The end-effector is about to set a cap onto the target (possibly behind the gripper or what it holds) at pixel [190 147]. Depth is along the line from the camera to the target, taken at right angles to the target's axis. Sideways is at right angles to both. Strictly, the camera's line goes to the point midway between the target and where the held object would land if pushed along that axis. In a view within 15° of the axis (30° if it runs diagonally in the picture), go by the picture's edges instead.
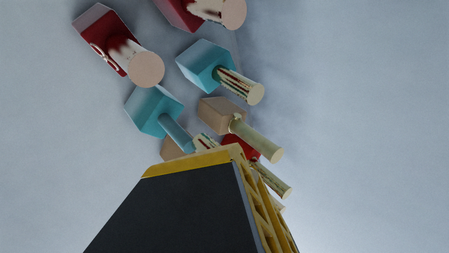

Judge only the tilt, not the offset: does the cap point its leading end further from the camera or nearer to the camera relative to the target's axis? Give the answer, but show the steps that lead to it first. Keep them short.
If it were straight, the cap would be seen about 48° from end-on
It's seen about 36° from end-on
Its rear end leans 48 - 36 = 12° nearer to the camera, so its leading end points further from the camera
So: further
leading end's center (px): (201, 142)
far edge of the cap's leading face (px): (206, 148)
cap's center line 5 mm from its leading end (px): (204, 146)
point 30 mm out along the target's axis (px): (220, 178)
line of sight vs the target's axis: 47°
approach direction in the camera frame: [-0.60, -0.48, 0.64]
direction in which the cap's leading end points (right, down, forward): [-0.52, -0.34, 0.78]
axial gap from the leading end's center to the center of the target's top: 2.1 mm
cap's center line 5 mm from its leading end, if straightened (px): (205, 147)
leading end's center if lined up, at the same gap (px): (192, 149)
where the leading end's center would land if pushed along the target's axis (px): (199, 140)
